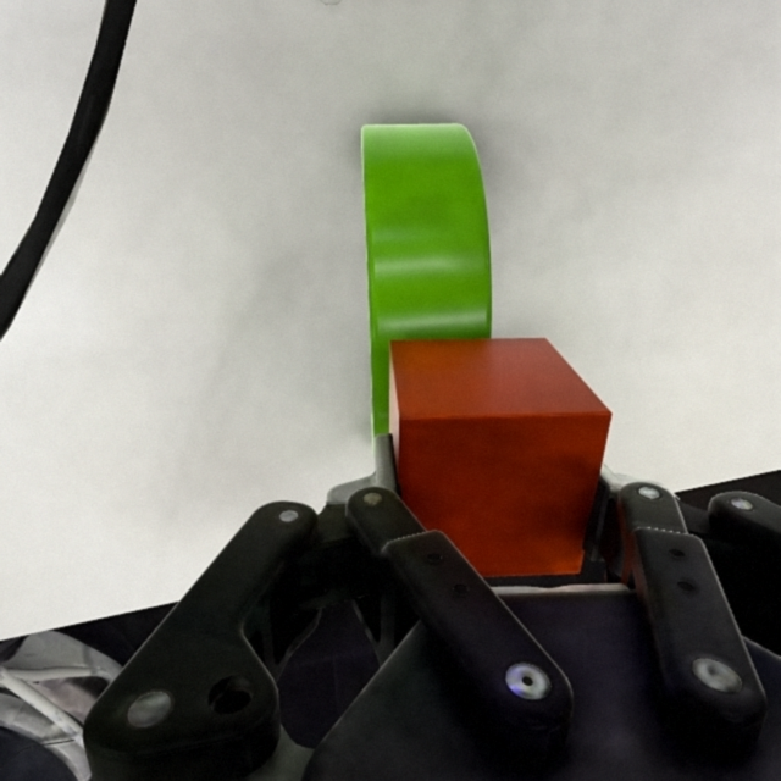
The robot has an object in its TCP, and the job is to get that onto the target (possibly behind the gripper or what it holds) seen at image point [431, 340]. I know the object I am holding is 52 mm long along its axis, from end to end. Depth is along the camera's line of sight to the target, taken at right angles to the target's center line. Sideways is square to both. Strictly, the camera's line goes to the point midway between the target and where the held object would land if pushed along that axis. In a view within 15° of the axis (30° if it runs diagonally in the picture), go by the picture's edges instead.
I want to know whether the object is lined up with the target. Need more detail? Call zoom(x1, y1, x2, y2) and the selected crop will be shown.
zoom(320, 230, 630, 540)
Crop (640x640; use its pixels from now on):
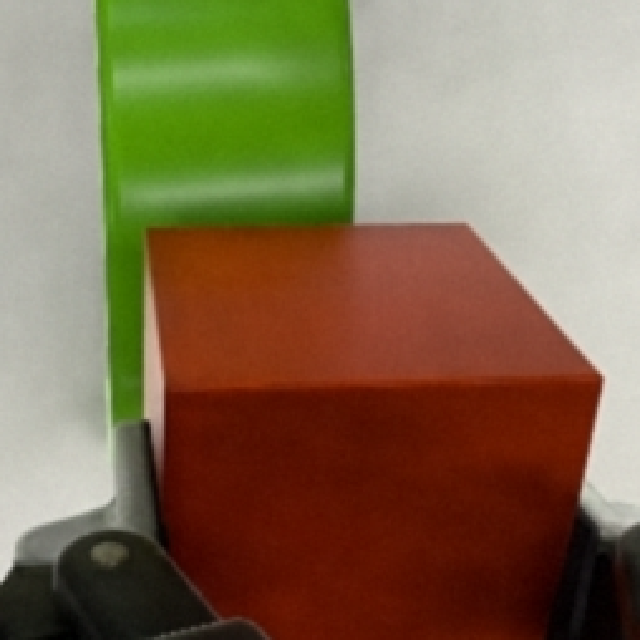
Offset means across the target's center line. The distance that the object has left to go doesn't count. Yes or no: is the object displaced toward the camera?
No
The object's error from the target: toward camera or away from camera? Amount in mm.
Away from camera, 25.3 mm.
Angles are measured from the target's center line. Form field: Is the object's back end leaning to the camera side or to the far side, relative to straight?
The back end leans 5° to the far side.
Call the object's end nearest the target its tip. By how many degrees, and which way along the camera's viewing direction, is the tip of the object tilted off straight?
5° toward the camera
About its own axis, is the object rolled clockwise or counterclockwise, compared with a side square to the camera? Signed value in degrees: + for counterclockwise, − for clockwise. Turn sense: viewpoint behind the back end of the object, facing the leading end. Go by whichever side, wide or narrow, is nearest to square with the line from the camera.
-21
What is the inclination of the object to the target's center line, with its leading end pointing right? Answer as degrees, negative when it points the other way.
+3
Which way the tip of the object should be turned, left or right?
It should be turned to the left.
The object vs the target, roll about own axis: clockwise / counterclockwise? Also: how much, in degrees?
clockwise, 1 degree
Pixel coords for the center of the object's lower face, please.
(296, 367)
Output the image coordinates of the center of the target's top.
(231, 227)
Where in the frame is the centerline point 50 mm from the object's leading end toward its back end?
(363, 553)
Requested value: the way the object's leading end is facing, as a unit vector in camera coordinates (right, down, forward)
[-0.04, -0.43, 0.90]
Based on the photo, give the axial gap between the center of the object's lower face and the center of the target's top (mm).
4.4 mm
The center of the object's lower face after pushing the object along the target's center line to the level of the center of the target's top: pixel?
(291, 358)
